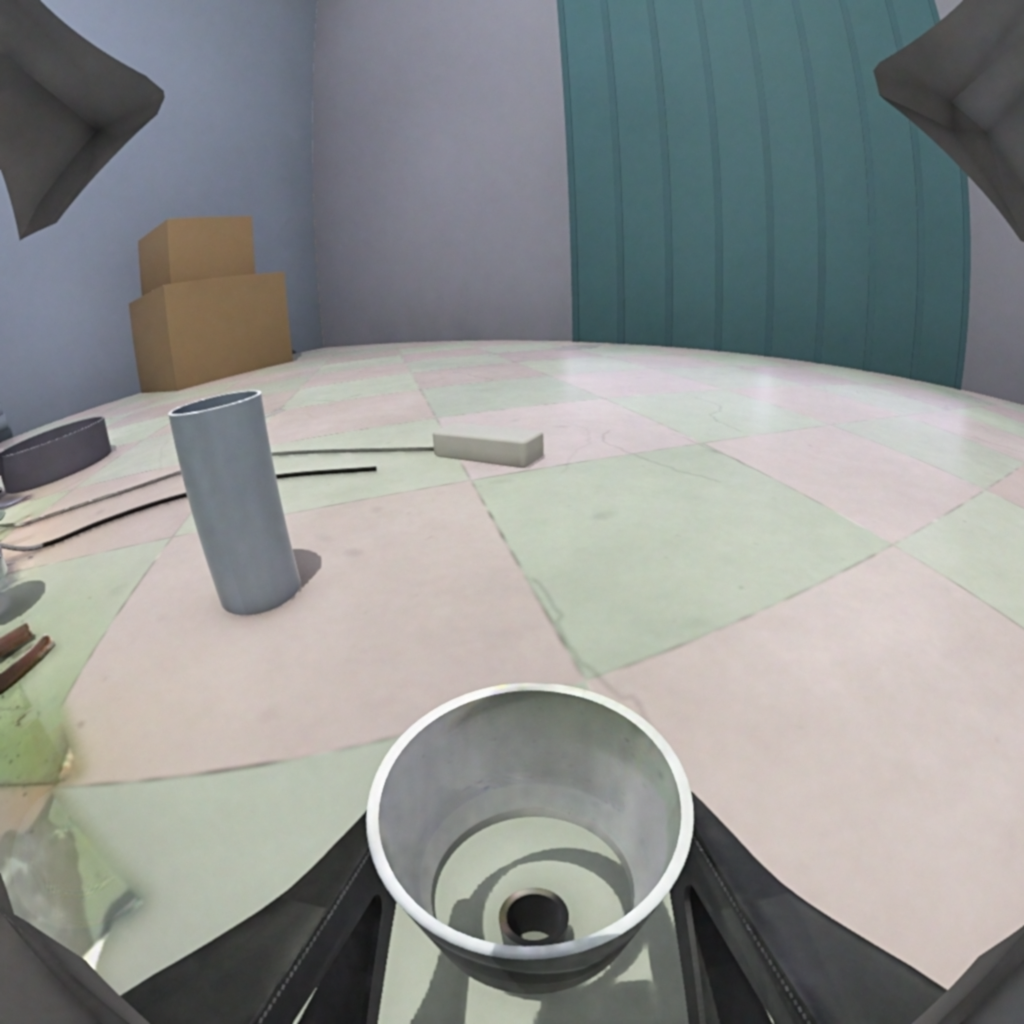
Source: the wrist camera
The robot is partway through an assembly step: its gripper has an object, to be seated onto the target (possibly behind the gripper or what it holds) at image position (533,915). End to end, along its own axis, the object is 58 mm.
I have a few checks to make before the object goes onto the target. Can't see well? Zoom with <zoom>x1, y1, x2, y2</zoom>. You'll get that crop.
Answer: <zoom>390, 704, 710, 1024</zoom>
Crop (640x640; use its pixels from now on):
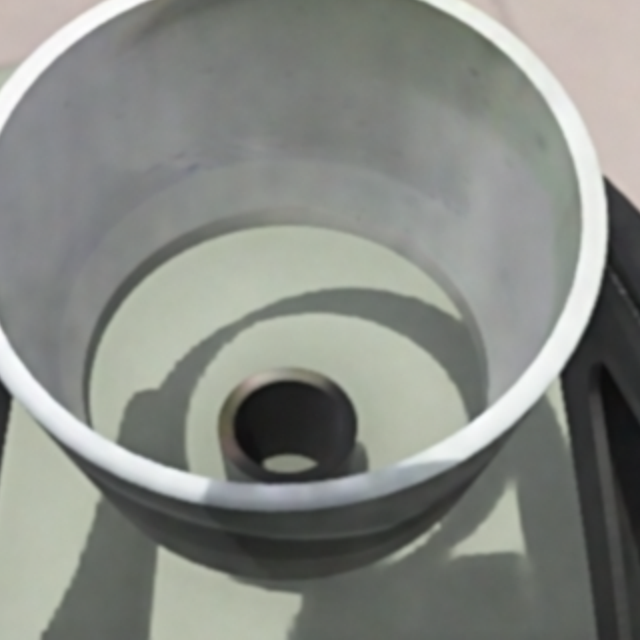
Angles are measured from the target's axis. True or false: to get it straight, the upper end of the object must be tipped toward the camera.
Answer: False
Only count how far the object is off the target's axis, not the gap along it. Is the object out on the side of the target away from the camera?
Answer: Yes
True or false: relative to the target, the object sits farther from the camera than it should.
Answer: True
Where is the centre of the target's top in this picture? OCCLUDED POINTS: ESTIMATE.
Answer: [287, 423]
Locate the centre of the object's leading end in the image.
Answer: [285, 388]
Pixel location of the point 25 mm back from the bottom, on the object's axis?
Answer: [283, 327]
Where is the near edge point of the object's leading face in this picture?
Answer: [288, 581]
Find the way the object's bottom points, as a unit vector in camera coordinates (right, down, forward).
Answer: [0.04, 0.87, 0.49]
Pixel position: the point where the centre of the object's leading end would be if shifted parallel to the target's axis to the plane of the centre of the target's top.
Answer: [286, 398]
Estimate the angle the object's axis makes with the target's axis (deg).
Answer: 5
